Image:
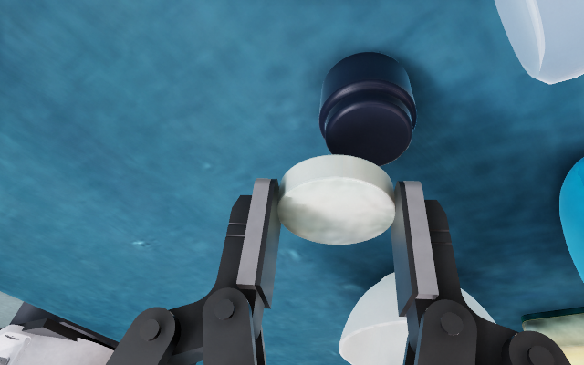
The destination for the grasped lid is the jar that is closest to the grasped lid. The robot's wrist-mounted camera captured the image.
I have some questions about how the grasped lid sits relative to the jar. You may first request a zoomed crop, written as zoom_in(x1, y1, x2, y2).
zoom_in(250, 30, 480, 260)
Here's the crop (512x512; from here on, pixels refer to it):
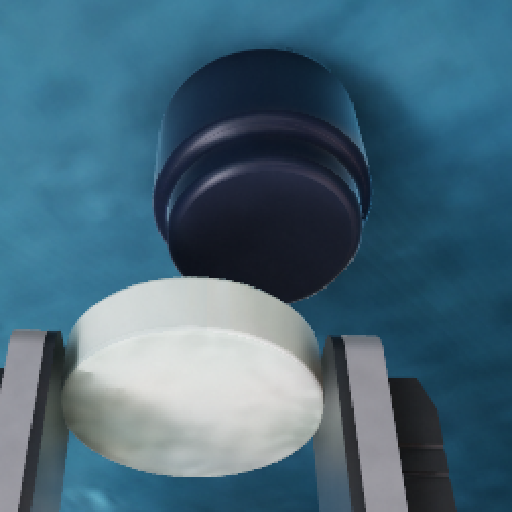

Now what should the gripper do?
Swing the grasped lid's back end 4° toward the camera, pivoting on its leading end. Move the grasped lid 13 mm right and 1 mm toward the camera. Then push it straight on.

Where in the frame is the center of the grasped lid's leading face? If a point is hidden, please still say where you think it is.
(190, 360)

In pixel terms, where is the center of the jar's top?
(262, 242)

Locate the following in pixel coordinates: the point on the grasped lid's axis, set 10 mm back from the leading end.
(189, 413)

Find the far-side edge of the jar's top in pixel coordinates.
(261, 311)

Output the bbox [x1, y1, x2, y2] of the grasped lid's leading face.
[65, 275, 319, 428]

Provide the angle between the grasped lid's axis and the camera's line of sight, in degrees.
53°

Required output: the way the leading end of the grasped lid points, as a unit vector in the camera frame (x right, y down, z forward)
[0.08, -0.78, 0.62]

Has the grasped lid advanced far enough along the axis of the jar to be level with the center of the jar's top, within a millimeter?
No

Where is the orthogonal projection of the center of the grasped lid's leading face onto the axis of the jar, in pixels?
(270, 354)

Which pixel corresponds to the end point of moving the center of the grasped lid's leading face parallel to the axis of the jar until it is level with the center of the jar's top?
(192, 250)
